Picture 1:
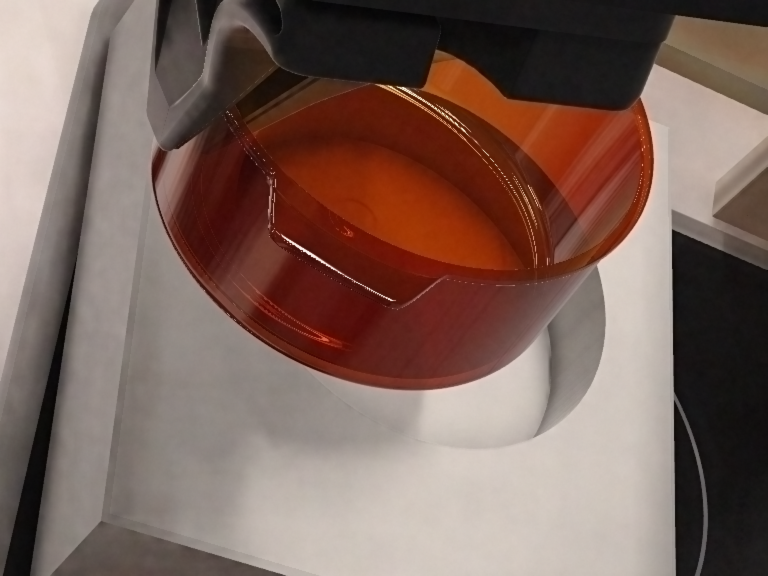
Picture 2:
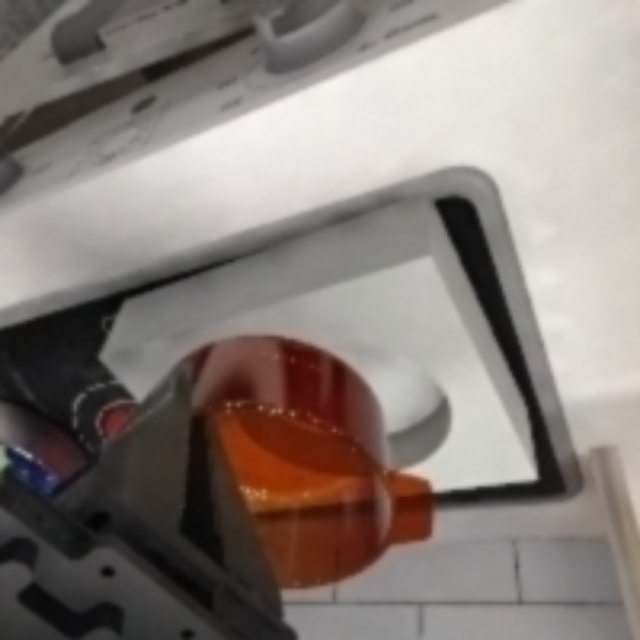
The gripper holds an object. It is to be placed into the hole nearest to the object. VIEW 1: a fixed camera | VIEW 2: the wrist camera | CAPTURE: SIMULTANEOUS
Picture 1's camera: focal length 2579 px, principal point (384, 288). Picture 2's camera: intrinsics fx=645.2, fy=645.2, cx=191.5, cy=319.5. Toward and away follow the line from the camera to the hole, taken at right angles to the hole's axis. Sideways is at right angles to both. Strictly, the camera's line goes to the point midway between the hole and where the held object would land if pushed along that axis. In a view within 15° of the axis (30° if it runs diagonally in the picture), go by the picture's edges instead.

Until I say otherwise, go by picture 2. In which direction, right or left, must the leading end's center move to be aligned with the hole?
right
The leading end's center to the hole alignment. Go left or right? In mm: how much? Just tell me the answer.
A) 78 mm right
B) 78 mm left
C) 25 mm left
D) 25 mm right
D
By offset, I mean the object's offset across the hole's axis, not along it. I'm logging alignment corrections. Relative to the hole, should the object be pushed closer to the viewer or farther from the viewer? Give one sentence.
It should be pushed farther from the viewer.
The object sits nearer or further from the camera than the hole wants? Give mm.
Nearer, 15 mm.
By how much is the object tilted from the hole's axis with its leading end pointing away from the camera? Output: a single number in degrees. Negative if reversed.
8
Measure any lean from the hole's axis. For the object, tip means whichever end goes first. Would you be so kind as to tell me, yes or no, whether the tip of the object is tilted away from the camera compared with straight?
Yes
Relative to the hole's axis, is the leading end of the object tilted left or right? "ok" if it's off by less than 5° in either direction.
ok
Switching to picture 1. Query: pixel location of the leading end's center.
(352, 219)
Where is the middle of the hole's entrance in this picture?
(426, 259)
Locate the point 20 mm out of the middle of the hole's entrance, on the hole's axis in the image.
(476, 207)
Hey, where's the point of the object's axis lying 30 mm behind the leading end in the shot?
(415, 115)
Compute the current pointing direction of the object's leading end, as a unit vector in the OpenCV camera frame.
[-0.38, 0.60, 0.71]
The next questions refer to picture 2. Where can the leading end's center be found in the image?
(267, 421)
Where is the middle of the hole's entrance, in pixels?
(336, 415)
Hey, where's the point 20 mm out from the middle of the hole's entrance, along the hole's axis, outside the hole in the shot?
(332, 457)
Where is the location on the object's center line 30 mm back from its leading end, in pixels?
(258, 486)
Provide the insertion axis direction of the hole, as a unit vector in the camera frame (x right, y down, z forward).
[0.24, -0.68, 0.70]
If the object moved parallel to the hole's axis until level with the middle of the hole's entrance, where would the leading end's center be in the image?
(276, 379)
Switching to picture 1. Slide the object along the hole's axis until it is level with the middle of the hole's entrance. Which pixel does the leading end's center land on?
(304, 272)
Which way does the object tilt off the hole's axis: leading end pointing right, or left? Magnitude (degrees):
right, 8°
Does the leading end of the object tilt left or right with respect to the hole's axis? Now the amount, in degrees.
right, 8°
